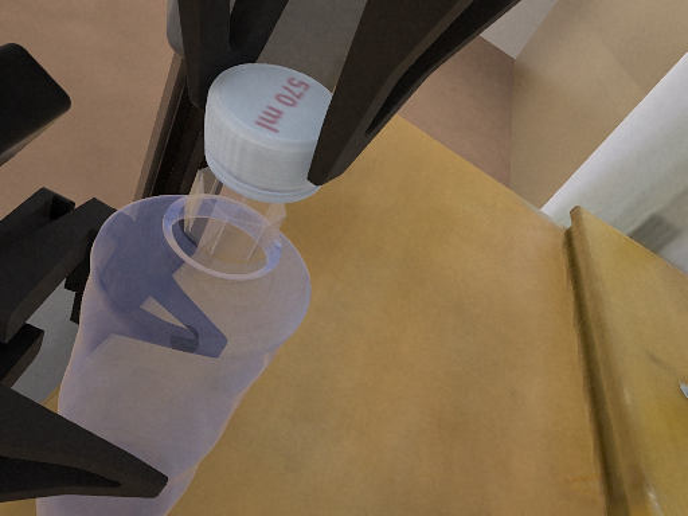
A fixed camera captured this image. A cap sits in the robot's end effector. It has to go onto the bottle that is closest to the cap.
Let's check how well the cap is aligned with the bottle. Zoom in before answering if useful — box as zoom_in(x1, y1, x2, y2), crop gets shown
zoom_in(110, 60, 370, 320)
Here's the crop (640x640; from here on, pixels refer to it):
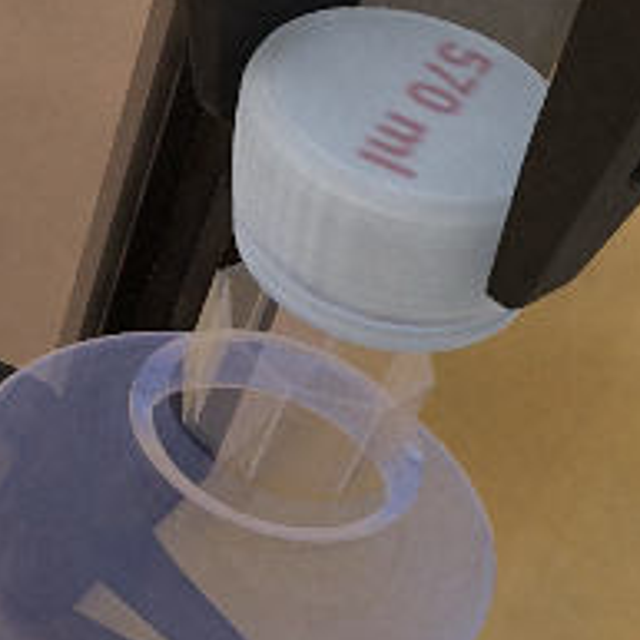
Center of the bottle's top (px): (328, 327)
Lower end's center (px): (387, 245)
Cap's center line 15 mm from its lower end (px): (414, 130)
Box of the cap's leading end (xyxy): [232, 146, 532, 356]
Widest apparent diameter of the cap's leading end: 306 px
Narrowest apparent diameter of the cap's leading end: 198 px
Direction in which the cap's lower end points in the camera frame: [-0.29, 0.60, 0.75]
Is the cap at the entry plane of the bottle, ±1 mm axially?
No
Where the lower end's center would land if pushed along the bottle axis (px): (336, 354)
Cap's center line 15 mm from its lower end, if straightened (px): (442, 127)
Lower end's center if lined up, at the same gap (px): (378, 217)
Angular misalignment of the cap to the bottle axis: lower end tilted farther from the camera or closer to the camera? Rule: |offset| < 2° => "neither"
Farther
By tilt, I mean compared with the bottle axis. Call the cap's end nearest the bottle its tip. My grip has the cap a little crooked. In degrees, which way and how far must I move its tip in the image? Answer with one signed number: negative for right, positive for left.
8.9°
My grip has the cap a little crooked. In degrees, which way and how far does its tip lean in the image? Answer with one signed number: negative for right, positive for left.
-8.9°
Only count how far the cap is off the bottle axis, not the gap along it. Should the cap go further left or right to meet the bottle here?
left
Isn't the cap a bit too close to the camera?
Yes
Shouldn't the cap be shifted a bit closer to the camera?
No
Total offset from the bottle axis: 0.005 m
